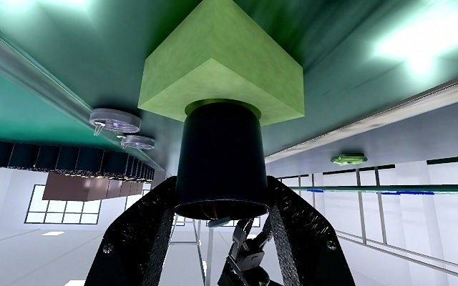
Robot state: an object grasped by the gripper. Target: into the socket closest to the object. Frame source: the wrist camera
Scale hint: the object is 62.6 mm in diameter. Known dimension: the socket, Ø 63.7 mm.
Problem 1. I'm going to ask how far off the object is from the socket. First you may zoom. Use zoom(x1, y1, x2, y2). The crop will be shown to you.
zoom(130, 60, 320, 250)
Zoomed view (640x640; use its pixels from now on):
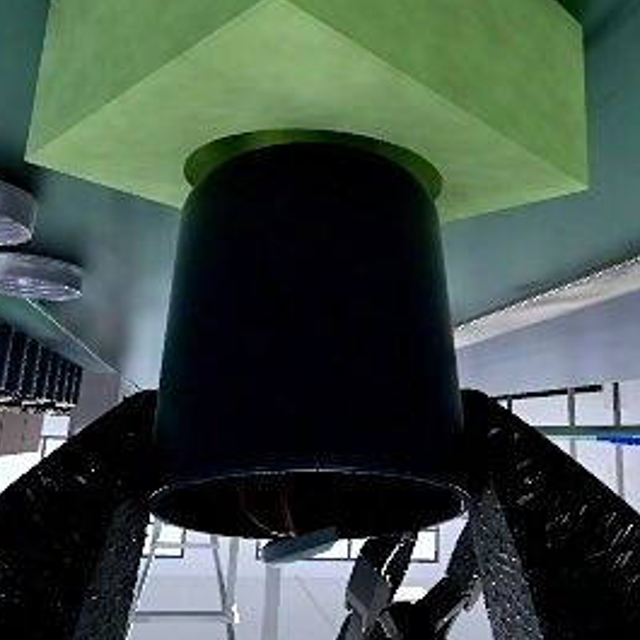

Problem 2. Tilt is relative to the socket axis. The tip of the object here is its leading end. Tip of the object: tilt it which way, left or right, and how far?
3° to the right

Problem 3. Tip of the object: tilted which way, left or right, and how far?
3° to the left

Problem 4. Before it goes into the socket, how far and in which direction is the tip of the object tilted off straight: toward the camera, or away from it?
18° away from the camera

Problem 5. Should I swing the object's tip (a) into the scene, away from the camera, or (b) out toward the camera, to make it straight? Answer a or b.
b

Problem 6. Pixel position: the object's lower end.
(310, 225)

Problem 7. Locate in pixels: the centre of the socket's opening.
(313, 185)

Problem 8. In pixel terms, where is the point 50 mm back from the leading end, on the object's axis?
(310, 419)

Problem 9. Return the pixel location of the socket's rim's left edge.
(184, 177)

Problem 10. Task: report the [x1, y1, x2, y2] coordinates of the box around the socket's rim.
[183, 128, 443, 225]

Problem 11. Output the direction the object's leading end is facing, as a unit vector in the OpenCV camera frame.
[-0.02, -0.86, 0.52]

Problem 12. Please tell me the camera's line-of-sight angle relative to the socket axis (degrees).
69°

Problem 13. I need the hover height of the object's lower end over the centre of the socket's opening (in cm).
1.02 cm

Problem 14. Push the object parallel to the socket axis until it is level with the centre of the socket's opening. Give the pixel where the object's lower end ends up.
(312, 186)

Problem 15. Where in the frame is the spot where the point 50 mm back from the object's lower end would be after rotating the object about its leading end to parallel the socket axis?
(298, 431)

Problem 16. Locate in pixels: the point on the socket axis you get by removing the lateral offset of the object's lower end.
(311, 224)

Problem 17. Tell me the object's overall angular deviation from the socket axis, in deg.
18°
